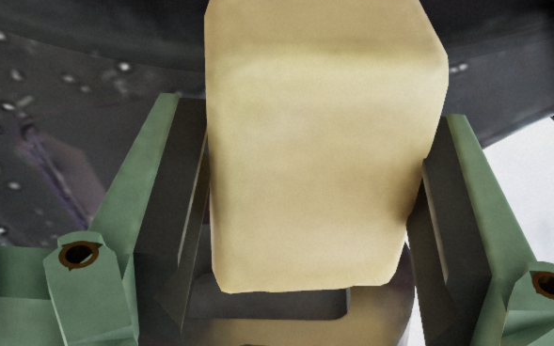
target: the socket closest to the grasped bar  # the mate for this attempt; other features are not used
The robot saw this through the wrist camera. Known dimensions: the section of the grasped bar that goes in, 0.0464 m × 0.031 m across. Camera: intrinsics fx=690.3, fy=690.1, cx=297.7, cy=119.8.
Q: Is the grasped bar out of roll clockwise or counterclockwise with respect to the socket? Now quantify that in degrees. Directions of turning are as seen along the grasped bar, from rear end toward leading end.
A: counterclockwise, 9°
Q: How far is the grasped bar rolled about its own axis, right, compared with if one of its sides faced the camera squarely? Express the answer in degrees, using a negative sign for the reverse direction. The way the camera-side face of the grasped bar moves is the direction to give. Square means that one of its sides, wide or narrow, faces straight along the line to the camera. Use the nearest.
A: 13
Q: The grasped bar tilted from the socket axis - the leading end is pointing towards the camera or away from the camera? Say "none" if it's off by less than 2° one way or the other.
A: none
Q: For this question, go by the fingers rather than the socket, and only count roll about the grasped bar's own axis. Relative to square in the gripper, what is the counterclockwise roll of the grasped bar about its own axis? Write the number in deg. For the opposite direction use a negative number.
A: 8
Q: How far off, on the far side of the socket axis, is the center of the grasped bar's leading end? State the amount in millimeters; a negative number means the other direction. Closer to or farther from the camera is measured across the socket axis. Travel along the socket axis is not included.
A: -1.4
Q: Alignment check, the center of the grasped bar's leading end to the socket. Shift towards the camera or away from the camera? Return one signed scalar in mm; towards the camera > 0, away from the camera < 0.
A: -1.4
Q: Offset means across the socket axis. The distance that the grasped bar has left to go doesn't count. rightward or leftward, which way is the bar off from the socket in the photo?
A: rightward
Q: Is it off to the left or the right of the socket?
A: right
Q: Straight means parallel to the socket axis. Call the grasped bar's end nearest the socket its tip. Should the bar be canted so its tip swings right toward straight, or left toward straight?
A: Right
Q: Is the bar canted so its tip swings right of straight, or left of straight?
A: Left
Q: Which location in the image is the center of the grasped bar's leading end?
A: [299, 249]
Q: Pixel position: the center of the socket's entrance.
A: [263, 269]
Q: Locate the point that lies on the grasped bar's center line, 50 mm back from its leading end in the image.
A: [317, 105]
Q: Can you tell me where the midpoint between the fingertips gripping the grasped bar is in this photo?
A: [309, 138]
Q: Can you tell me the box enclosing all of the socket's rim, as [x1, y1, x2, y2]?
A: [167, 223, 351, 321]
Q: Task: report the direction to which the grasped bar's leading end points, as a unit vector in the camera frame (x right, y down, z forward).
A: [-0.08, 0.75, 0.66]
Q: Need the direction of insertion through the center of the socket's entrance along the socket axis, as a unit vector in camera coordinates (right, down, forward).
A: [0.02, 0.76, 0.65]
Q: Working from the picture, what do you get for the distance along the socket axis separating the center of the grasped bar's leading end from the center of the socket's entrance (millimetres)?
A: 8.9 mm
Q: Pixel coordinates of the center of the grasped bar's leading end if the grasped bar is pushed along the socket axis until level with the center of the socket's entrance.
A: [300, 270]
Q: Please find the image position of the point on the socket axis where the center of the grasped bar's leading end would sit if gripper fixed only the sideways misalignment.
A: [261, 248]
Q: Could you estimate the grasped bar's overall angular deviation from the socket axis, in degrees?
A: 6°
